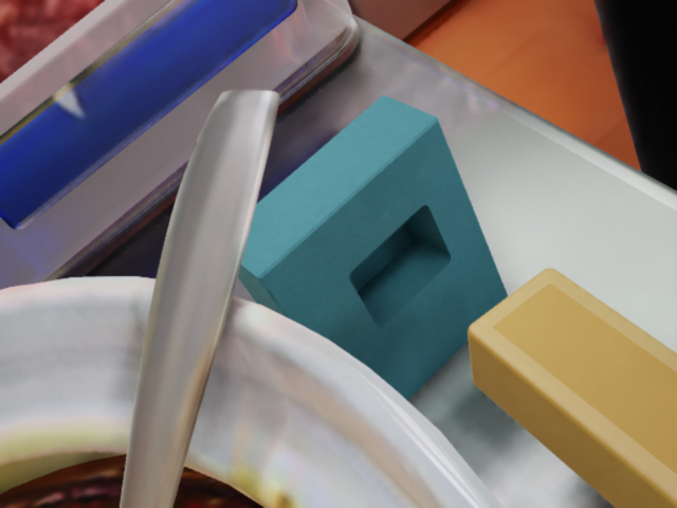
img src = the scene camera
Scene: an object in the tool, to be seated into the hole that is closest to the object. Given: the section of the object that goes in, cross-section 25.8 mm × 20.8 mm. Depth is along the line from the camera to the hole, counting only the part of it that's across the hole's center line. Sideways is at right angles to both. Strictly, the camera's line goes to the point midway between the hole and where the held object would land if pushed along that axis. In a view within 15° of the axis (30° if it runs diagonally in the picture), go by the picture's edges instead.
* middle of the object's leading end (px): (507, 323)
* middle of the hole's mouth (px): (402, 267)
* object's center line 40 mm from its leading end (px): (655, 438)
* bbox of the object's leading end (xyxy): [462, 261, 547, 382]
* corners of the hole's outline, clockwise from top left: (347, 275), (426, 202), (452, 260), (379, 329)
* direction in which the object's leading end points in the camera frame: [-0.60, -0.51, 0.62]

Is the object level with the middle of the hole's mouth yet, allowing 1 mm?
no
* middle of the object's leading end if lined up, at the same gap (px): (499, 328)
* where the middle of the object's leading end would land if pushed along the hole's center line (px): (410, 262)

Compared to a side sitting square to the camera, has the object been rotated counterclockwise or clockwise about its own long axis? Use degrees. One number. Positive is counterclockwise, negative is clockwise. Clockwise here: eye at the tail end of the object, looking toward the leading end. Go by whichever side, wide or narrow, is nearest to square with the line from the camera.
-28

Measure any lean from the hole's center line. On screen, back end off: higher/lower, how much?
Lower, 6°

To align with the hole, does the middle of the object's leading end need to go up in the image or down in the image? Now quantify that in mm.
down, 2 mm

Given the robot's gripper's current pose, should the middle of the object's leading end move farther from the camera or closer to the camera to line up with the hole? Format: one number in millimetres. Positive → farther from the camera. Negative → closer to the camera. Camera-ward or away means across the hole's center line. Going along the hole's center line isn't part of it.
-2

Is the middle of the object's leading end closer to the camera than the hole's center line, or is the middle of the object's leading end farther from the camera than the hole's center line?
farther

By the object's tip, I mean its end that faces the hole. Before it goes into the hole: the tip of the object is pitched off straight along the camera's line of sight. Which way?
Toward the lens

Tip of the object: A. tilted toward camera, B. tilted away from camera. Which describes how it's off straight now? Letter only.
A

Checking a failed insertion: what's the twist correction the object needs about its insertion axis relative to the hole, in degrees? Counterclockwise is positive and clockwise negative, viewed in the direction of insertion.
9°

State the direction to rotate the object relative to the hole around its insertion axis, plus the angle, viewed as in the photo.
counterclockwise, 9°
